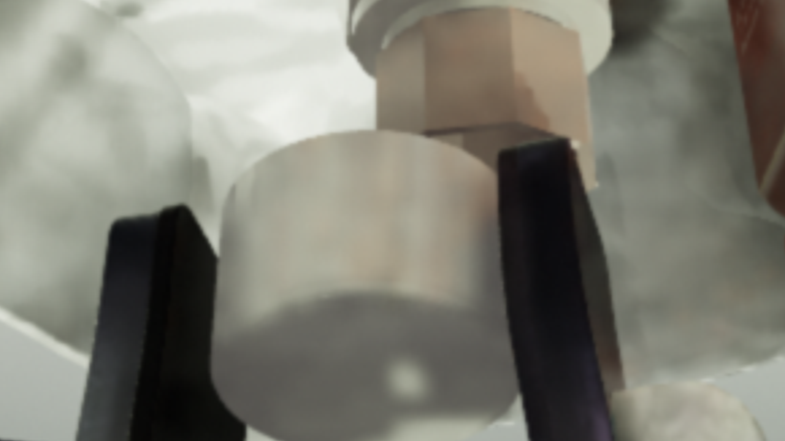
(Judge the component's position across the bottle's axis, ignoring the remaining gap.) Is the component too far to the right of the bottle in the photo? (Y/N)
N

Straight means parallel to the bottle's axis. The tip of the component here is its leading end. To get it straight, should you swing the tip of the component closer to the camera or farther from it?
closer

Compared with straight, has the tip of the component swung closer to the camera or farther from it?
farther

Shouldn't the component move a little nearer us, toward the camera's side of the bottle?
No

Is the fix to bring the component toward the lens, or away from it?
Away from the lens, 8 mm.

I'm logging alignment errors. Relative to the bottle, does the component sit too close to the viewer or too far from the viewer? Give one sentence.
It sits too close to the viewer.
